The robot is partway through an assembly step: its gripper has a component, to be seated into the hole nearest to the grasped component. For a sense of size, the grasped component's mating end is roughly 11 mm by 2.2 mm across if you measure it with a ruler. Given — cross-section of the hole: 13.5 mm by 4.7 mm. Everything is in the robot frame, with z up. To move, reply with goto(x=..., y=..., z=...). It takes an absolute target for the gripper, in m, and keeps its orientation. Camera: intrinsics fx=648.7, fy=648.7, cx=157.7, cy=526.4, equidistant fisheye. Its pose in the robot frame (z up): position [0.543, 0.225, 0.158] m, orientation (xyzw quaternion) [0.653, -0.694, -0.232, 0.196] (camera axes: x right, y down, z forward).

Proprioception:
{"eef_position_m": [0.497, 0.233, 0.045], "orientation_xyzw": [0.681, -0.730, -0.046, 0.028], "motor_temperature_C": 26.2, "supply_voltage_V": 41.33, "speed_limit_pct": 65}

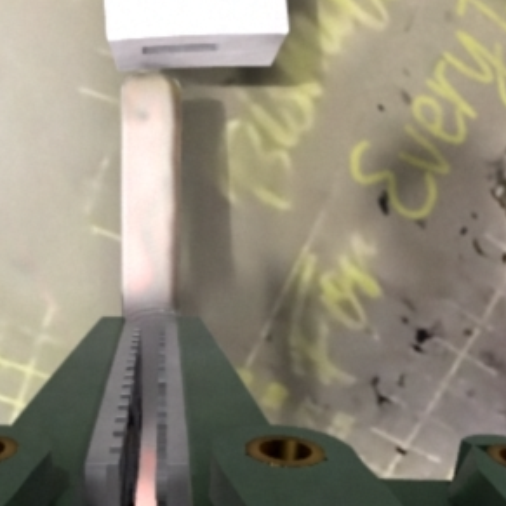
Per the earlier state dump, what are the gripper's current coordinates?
[0.497, 0.233, 0.045]

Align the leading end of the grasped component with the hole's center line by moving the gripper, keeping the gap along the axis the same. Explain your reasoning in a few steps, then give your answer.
Now at [0.497, 0.233, 0.045]
Move by [0.002, -0.006, 0.007]
x: 0.497 + 0.002 = 0.499
y: 0.233 - 0.006 = 0.227
z: 0.045 + 0.007 = 0.052
Answer: goto(x=0.499, y=0.227, z=0.052)

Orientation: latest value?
[0.681, -0.730, -0.046, 0.028]
